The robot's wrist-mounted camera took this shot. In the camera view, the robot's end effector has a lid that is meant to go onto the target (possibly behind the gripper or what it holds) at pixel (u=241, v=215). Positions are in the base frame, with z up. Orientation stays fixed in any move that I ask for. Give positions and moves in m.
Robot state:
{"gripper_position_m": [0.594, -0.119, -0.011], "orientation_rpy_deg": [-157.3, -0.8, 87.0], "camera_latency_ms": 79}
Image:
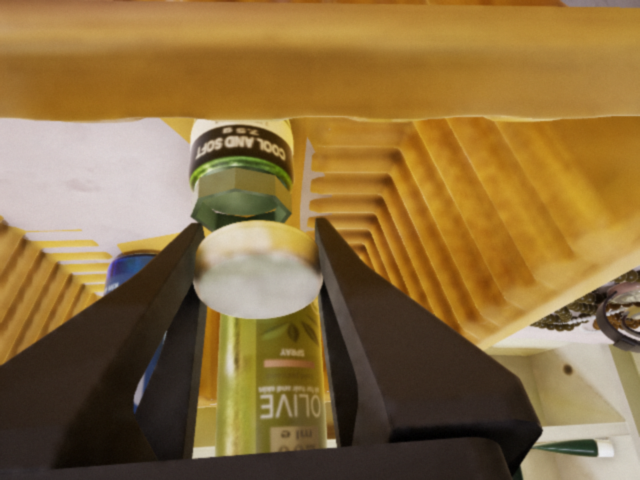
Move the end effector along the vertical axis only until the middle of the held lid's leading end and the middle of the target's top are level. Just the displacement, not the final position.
[0.000, 0.000, -0.013]
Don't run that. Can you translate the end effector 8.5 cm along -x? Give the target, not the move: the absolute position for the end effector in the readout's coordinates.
[0.509, -0.119, -0.011]
